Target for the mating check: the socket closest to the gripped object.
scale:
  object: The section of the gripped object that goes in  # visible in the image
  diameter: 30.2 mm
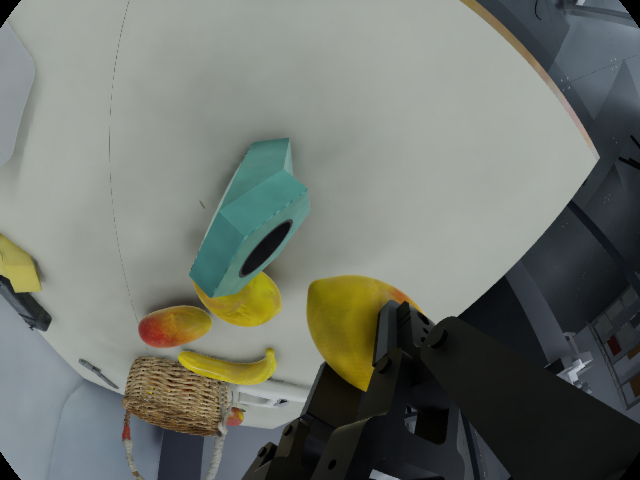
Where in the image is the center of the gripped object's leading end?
[310, 283]

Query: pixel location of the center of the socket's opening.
[266, 249]

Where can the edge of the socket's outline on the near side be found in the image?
[259, 243]

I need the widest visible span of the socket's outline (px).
70 px

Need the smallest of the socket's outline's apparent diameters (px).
16 px

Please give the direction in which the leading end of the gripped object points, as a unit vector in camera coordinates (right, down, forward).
[-0.75, -0.62, 0.24]

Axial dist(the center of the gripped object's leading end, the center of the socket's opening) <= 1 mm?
no

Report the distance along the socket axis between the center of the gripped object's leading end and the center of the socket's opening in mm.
28.3 mm

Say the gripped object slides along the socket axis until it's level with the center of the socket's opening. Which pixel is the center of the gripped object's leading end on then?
[269, 245]

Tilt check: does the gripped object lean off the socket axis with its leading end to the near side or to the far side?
far side

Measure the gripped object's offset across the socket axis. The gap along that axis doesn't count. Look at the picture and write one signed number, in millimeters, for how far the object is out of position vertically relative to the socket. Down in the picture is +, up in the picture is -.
-2.2 mm

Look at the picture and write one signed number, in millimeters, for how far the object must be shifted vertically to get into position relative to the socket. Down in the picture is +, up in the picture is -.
+2.2 mm
